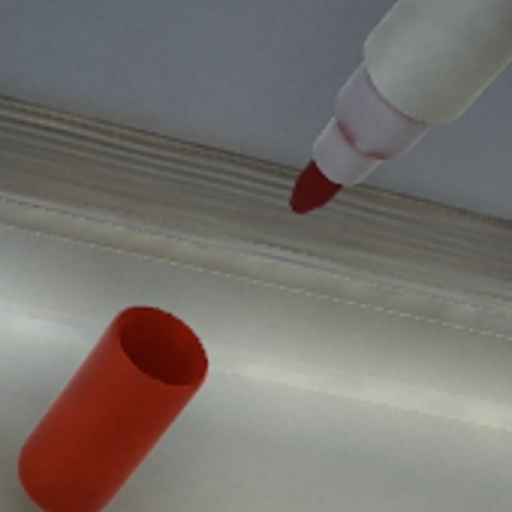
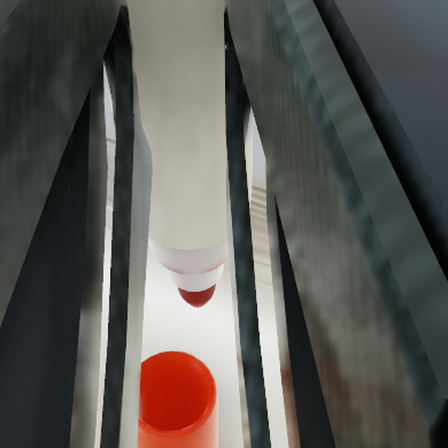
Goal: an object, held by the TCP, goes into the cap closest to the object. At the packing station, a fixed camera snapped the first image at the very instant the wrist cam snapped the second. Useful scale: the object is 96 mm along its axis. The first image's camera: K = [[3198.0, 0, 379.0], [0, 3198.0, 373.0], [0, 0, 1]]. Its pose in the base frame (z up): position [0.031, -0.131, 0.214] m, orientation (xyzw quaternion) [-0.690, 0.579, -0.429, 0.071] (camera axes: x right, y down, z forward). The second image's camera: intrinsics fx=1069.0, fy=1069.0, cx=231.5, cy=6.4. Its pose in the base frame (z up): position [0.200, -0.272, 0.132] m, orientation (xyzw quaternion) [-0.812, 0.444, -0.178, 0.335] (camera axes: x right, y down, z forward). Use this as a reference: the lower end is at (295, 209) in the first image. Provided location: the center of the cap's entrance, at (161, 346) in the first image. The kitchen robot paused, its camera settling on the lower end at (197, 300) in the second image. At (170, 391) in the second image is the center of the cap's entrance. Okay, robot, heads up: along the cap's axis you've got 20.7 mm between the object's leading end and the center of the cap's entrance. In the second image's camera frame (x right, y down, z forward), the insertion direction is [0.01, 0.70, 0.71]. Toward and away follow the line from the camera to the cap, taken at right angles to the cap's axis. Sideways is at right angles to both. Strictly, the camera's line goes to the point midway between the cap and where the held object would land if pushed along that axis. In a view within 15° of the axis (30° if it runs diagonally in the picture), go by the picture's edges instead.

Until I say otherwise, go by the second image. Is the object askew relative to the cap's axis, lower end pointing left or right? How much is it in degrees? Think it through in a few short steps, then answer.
Lower end at (197, 300)
30 mm back along its center line: (184, 131)
If it were straight, that would be at (186, 113)
The difference has a component of 3.7 px left
At about 12.42 px/mm, that's 3.7 / 12.42 = 0.3 mm
Its back end leans asin(0.3 / 30) = 1° that way, so its lower end points right
Final answer: 1° right
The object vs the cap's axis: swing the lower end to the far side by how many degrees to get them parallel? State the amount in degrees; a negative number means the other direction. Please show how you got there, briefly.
If it were straight, the object would be seen about 29° from end-on
It's seen about 26° from end-on
Its back end leans 29 - 26 = 3° to the near side, so its lower end points to the far side
Final answer: -3
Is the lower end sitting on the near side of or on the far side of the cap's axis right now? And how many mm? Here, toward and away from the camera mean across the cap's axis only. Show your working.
The second image: lower end at (197, 300), cap at (170, 391)
The first image: lower end at (295, 209), cap at (161, 346)
Let g be the gap along the axis, d the offset away from the second image's camera, and s the offset to the right in the second image
s ≈ 3.7 mm
In the second image it looks 8.2 mm out along the axis: 0.42 g + 0.91 d - 0.03 s = 8.2
In the first image it looks 17.8 mm out along the axis: 0.76 g + 0.27 d + 0.59 s = 17.8
Solving: g = 20.7 mm, d = -0.4 mm
Final answer: 0.4 mm to the near side
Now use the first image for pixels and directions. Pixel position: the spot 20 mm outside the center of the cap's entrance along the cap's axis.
(262, 217)
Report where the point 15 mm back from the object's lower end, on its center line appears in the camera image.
(381, 112)
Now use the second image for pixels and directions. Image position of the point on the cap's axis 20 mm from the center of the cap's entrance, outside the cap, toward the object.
(161, 304)
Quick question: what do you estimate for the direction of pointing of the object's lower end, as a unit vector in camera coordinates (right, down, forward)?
[0.01, 0.66, 0.75]
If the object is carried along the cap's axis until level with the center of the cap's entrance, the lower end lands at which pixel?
(203, 391)
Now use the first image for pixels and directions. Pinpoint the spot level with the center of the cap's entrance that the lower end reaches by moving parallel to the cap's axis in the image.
(190, 342)
